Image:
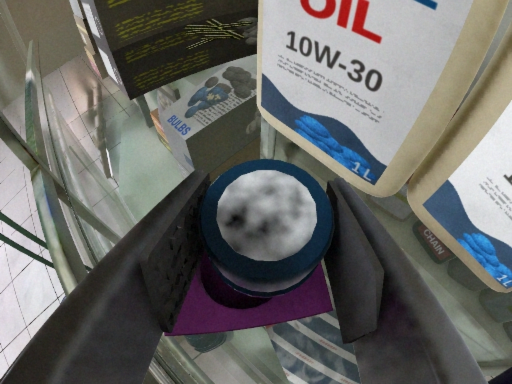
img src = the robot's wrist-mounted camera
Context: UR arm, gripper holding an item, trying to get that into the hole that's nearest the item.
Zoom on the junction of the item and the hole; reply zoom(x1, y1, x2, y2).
zoom(120, 144, 360, 384)
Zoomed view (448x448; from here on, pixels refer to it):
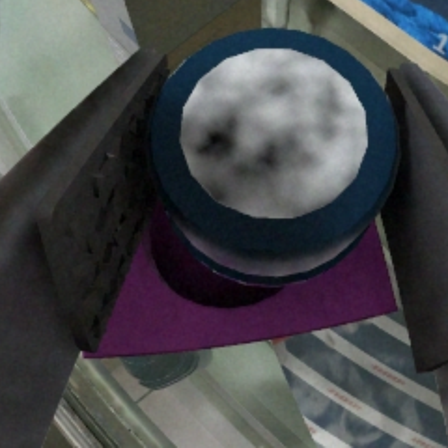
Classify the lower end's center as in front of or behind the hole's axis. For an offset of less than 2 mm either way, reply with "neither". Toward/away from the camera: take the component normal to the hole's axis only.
neither
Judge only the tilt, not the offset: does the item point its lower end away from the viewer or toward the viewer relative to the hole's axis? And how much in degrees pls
Away, 1.5°
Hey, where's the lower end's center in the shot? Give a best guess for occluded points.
[270, 180]
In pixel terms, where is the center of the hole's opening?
[225, 219]
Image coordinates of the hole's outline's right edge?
[315, 214]
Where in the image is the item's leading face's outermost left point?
[164, 185]
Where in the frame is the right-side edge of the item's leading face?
[374, 173]
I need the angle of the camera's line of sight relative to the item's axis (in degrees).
18.6°
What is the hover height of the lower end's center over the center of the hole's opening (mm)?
24.5 mm
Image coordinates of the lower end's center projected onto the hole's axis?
[219, 185]
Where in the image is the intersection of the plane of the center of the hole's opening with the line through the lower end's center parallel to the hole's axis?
[266, 214]
